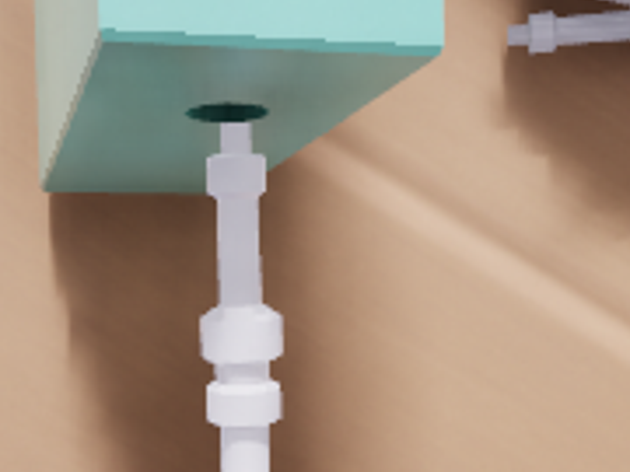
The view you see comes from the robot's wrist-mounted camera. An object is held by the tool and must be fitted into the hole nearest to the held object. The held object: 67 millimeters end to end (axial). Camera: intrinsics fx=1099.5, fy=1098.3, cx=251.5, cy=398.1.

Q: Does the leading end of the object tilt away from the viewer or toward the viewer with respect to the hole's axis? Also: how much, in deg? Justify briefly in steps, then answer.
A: If it were straight, the object would be seen about 78° from end-on
It's seen about 88° from end-on
Its rear end leans 88 - 78 = 10° away from the viewer, so its leading end points toward the viewer
Answer: toward, 10 deg
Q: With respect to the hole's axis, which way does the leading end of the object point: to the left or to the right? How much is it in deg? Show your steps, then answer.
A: Leading end at [234, 122]
20 mm back along its center line: [243, 386]
If it were straight, that would be at [242, 392]
The difference has a component of 1.5 px to the right
At about 13.09 px/mm, that's 1.5 / 13.09 = 0.1 mm
Its rear end leans asin(0.1 / 20) = 0° that way
Answer: 0 deg
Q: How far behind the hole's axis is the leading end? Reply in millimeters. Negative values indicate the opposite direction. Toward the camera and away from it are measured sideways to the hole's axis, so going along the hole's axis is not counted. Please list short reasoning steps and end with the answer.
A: Leading end at [234, 122], hole at [227, 113]
Gap along the axis ≈ 2.0 mm
Pushed straight in, it lands at [234, 95]
Its miss has a component of 17.5 px toward the viewer
Scale that way ≈ 3.07 px/mm
Offset = 17.5 / 3.07 = 5.7 mm
Answer: -5.7
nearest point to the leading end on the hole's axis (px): [228, 138]
